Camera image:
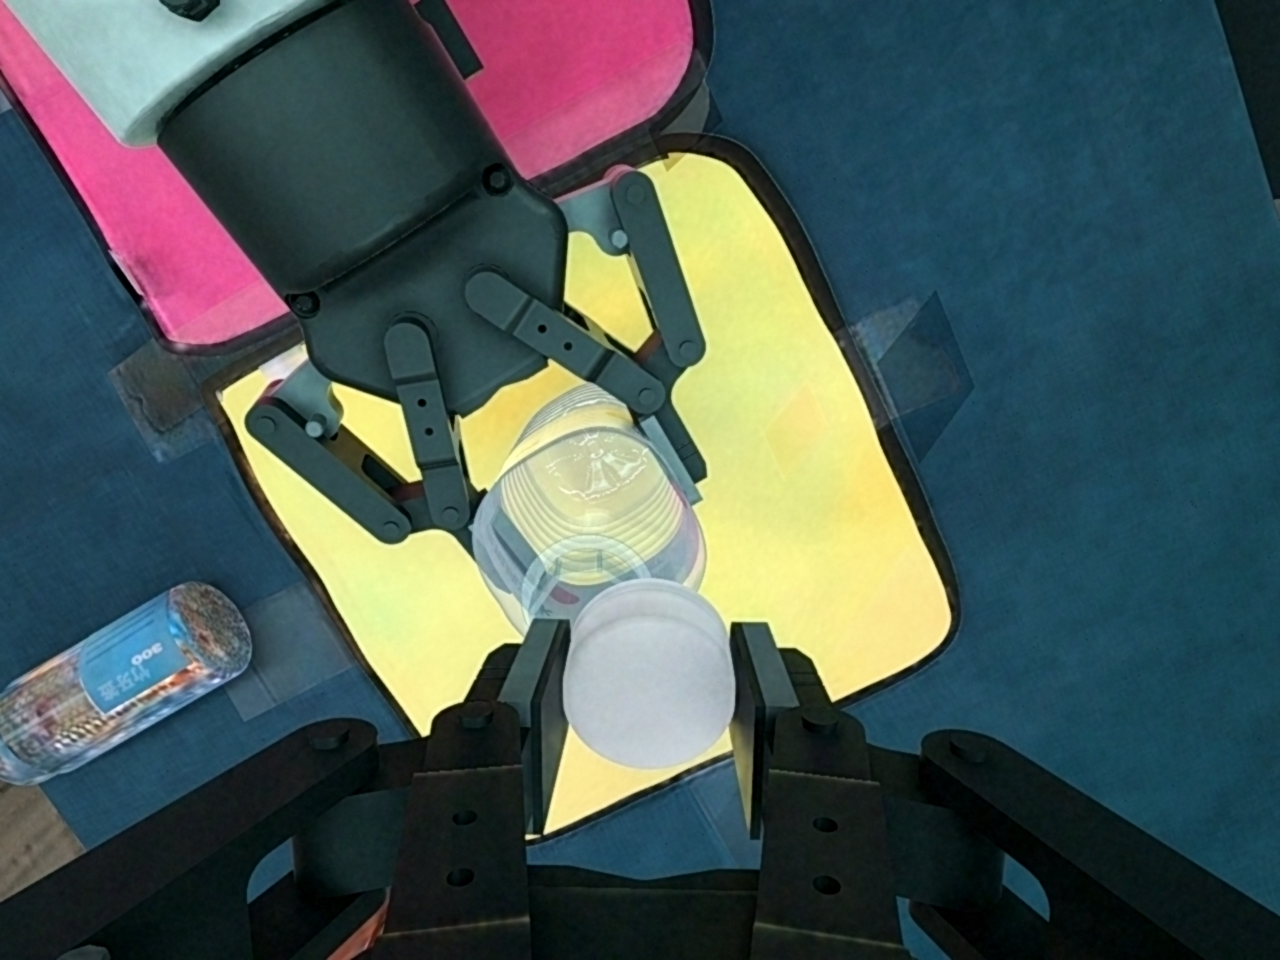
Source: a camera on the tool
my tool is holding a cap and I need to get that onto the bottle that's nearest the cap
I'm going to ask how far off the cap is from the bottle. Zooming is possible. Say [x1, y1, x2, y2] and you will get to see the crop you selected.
[410, 420, 840, 850]
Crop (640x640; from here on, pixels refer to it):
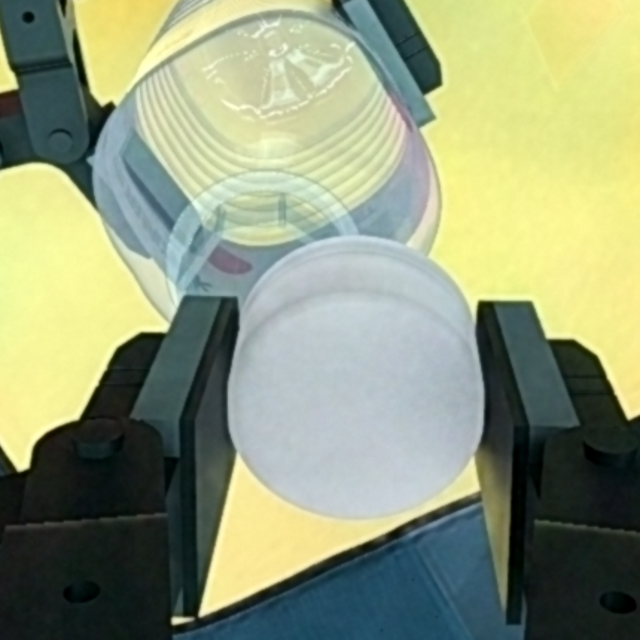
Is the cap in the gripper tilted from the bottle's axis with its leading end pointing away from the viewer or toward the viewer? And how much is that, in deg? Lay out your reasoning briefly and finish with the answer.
If it were straight, the cap would be seen about 24° from end-on
It's seen about 30° from end-on
Its back end leans 30 - 24 = 6° away from the viewer, so its leading end points toward the viewer
So: Toward, 6 deg
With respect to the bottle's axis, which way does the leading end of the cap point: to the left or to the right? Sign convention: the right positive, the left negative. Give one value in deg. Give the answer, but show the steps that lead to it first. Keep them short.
Leading end at (356, 343)
10 mm back along its center line: (355, 384)
If it were straight, that would be at (361, 376)
The difference has a component of 5.3 px to the left
At about 7.93 px/mm, that's 5.3 / 7.93 = 0.7 mm
Its back end leans asin(0.7 / 10) = 4° that way, so its leading end points to the right
So: +4
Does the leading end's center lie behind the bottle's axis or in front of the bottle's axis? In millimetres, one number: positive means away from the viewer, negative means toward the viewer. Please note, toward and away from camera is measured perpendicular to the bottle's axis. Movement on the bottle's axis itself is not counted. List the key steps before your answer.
Leading end at (356, 343), bottle at (265, 304)
Gap along the axis ≈ 16.2 mm
Pushed straight on, it lands at (350, 298)
Its miss has a component of 2.7 px toward the viewer
Scale that way ≈ 6.4 px/mm
Offset = 2.7 / 6.4 = 0.4 mm
So: -0.4
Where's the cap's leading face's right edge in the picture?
(476, 342)
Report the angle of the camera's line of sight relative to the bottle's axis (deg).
22 deg
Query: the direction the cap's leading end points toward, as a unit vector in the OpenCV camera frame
[0.02, -0.31, 0.95]
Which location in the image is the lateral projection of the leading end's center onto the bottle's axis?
(262, 351)
